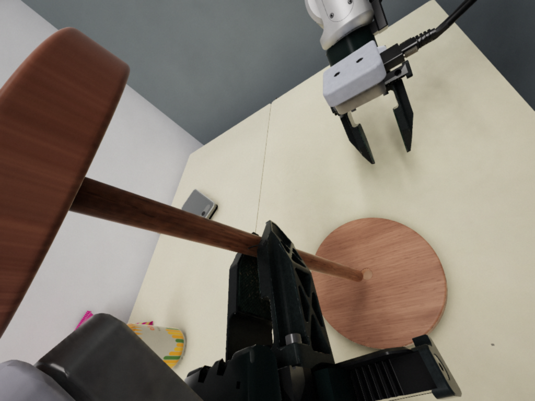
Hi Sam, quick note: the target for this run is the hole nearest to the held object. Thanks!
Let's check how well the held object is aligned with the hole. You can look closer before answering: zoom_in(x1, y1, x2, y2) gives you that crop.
zoom_in(300, 240, 400, 340)
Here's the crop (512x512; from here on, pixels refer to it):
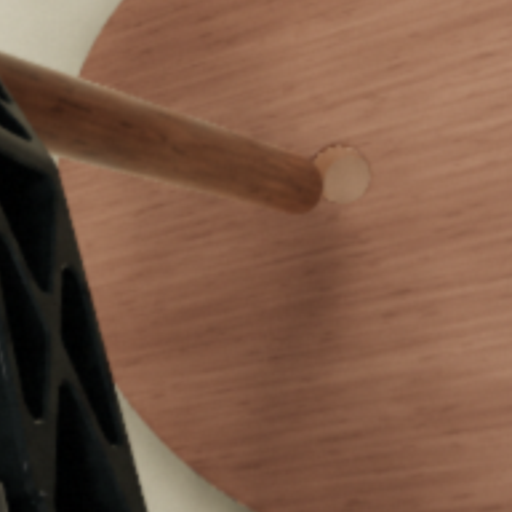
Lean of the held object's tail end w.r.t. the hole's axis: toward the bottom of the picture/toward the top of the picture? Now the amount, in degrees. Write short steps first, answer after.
Leading end at (294, 183)
50 mm back along its center line: (181, 150)
If it were straight, that would be at (195, 112)
The difference has a component of 33.4 px toward the bottom of the picture
At about 5.79 px/mm, that's 33.4 / 5.79 = 5.8 mm
Its tail end leans asin(5.8 / 50) = 7° that way, so its leading end points toward the top of the picture
So: Down, 7 degrees
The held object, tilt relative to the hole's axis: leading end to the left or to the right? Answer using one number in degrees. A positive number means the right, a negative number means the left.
5
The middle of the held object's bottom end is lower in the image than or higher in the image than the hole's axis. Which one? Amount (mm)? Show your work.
Leading end at (294, 183), hole at (339, 173)
Gap along the axis ≈ 35.7 mm
Pushed straight in, it lands at (349, 223)
Its miss has a component of 51.3 px toward the bottom of the picture
Scale that way ≈ 4.68 px/mm
Offset = 51.3 / 4.68 = 11.0 mm
So: Lower, 11.0 mm
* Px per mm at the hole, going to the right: 4.5
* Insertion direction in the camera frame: [0.61, 0.47, 0.64]
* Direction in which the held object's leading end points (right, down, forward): [0.66, 0.34, 0.67]
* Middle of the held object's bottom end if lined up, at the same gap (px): (284, 129)
